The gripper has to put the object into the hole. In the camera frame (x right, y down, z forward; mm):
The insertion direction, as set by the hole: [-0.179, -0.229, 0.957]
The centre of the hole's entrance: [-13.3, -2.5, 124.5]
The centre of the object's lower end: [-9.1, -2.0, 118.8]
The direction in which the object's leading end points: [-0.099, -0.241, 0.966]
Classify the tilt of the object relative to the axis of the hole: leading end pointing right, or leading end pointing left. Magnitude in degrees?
Right, 5°
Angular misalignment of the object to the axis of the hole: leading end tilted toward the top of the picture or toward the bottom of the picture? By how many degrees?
Up, 1°
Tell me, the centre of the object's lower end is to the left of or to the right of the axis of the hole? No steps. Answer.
Right
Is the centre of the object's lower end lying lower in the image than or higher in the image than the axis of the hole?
Higher
